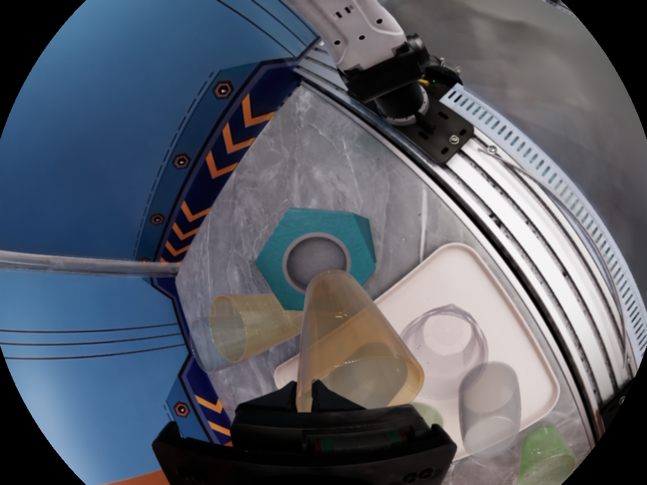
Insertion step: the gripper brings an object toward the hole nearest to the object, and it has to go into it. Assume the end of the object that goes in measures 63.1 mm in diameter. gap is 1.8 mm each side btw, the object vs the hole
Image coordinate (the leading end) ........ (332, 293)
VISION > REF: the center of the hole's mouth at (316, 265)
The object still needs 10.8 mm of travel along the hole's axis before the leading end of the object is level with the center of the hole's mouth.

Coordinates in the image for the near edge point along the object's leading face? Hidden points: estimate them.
(327, 269)
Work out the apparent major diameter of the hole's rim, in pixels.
60
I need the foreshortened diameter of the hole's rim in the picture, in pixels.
56
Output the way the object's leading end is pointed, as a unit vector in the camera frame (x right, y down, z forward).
[-0.11, -0.30, 0.95]
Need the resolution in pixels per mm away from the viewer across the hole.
0.8
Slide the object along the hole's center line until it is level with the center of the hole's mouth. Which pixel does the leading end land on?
(331, 288)
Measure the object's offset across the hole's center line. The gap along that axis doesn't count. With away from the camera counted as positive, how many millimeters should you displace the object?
-31.9 mm
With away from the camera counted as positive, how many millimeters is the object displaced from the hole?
31.9 mm
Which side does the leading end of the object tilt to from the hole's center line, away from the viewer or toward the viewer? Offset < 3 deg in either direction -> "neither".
neither
